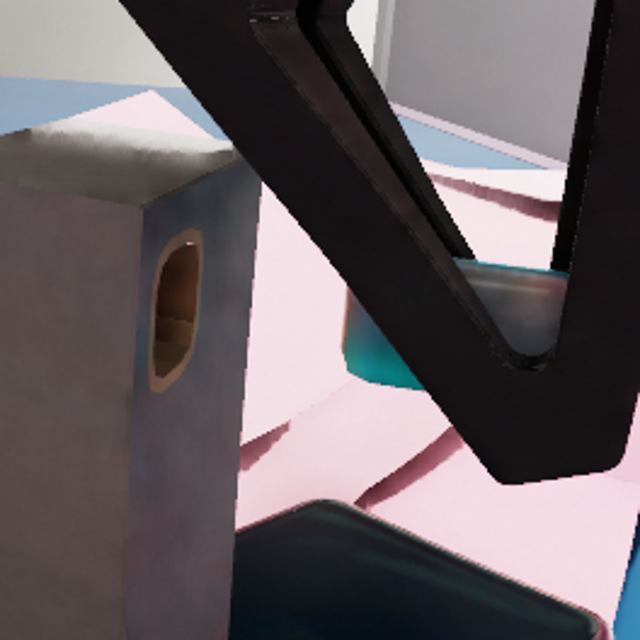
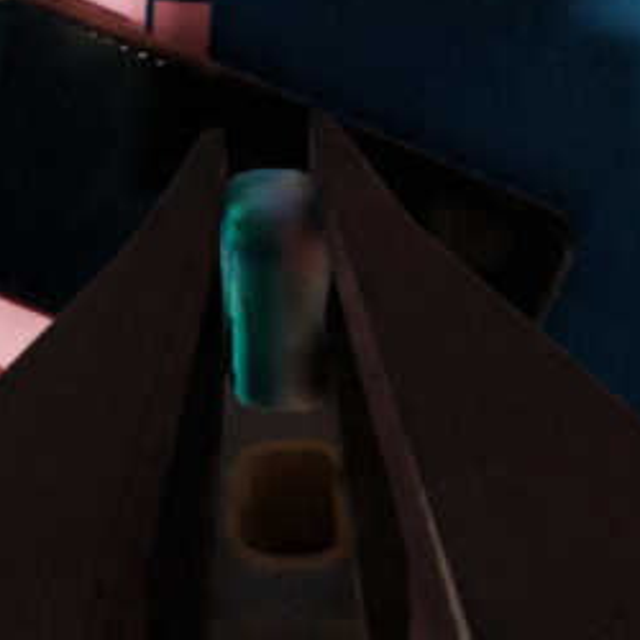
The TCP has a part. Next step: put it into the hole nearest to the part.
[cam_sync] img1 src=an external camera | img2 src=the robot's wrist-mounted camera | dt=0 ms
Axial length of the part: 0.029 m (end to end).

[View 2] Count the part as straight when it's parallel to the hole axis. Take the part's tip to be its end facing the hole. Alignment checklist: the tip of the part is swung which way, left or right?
left
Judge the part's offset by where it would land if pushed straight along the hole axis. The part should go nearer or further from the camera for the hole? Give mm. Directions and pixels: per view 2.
Further, 3.7 mm.
